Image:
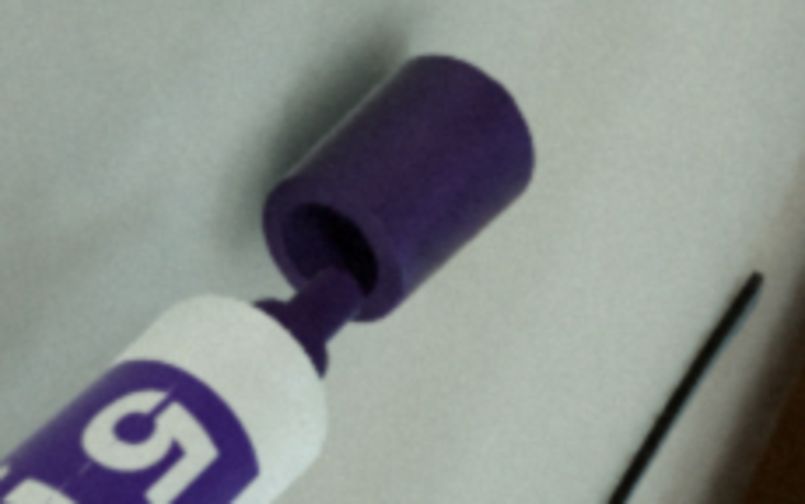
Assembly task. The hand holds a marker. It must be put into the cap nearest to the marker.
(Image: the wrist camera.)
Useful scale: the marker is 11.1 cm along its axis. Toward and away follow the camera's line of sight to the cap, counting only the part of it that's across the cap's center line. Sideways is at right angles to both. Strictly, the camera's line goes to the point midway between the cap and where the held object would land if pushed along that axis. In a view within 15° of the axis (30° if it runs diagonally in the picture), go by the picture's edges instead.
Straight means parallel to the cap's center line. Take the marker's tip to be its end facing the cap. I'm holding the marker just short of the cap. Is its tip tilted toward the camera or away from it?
Away from the camera.

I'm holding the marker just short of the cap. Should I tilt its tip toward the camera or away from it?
Toward the camera.

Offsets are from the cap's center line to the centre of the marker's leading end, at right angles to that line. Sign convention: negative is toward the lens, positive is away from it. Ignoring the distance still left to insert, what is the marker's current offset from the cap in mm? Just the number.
-8.9

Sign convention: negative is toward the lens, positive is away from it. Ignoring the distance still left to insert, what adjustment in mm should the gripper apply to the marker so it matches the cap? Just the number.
8.9
